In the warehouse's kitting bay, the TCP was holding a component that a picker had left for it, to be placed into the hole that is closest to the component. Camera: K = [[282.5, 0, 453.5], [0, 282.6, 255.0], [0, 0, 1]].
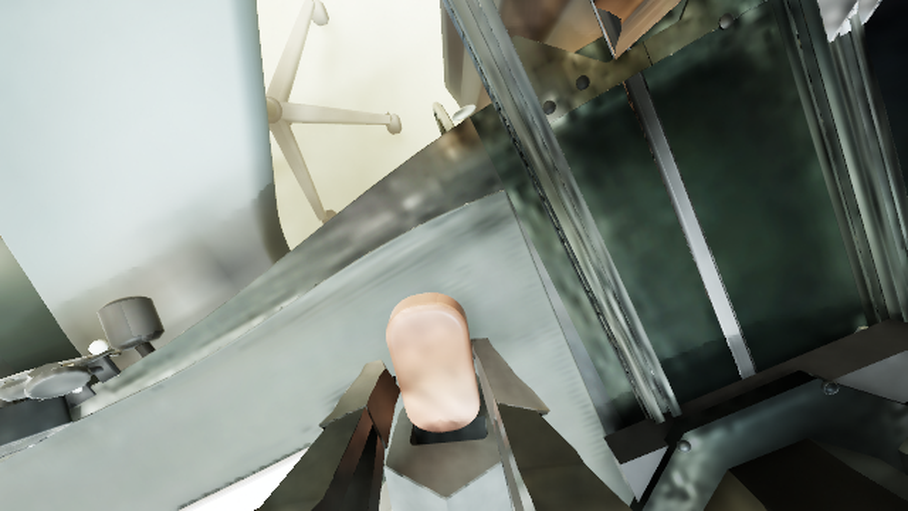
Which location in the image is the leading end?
(448, 423)
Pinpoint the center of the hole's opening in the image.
(448, 430)
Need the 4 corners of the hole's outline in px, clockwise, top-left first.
(413, 422), (485, 416), (488, 438), (408, 446)
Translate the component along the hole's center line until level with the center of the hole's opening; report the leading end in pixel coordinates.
(448, 429)
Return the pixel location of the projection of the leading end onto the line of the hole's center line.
(447, 424)
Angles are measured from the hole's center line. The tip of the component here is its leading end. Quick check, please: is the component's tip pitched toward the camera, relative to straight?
No
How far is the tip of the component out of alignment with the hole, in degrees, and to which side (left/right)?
3.1 degrees, right
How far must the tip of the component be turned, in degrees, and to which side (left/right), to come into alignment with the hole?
3.1 degrees, left
